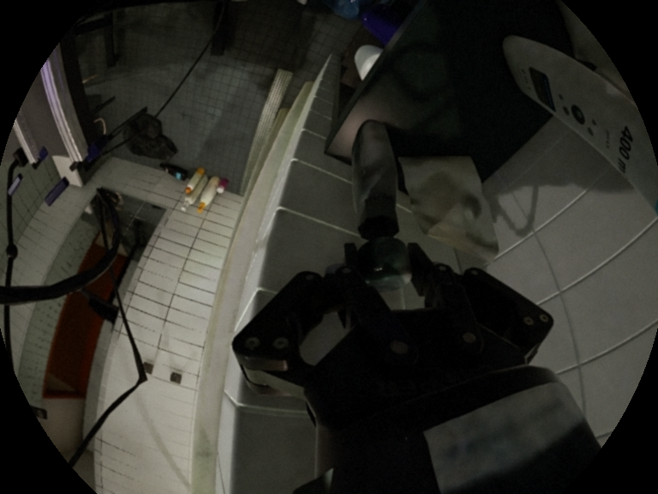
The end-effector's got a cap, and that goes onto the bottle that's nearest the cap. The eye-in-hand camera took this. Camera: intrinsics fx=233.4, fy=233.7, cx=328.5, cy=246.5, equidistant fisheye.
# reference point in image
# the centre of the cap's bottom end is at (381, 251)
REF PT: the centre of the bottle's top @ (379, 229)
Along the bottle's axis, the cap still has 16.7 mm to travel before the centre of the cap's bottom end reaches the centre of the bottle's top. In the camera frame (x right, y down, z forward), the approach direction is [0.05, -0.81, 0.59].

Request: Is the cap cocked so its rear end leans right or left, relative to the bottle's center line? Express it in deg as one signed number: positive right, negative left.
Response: +3

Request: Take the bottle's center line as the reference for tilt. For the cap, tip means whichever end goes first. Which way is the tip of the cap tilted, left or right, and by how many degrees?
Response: Left, 3 degrees

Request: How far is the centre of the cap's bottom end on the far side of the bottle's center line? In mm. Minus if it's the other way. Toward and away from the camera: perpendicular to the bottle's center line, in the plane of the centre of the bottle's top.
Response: +4

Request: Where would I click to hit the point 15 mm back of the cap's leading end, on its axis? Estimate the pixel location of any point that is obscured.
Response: (384, 270)

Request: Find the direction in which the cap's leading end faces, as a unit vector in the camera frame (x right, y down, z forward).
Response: [0.00, -0.80, 0.60]

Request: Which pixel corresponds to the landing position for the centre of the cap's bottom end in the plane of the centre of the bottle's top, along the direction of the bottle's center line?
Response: (379, 233)
